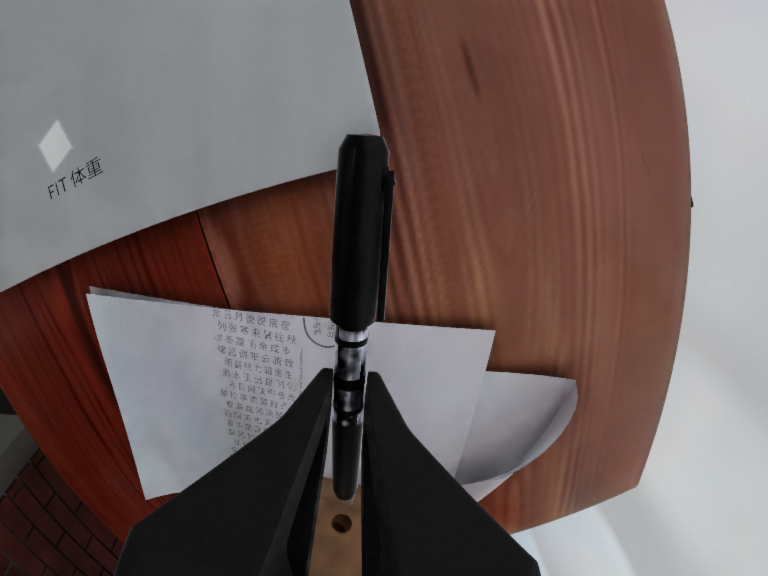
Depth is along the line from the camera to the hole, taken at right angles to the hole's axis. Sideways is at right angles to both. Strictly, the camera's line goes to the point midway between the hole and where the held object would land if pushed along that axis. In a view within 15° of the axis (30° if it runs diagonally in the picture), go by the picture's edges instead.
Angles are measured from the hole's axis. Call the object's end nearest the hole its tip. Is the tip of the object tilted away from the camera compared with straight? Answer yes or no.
no
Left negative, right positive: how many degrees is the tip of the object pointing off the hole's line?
16°
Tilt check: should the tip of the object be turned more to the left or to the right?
left
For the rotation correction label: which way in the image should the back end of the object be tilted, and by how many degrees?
Right, 16°
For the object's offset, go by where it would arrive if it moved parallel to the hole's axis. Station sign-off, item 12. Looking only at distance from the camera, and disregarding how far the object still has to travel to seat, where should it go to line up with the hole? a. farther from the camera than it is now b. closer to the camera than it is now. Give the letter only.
a
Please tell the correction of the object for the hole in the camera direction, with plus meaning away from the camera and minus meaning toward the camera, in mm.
+1.5 mm
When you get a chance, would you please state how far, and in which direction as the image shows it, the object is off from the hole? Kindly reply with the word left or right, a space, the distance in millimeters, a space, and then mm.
left 2.1 mm
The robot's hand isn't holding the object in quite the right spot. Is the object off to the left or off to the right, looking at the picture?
It's off to the left.
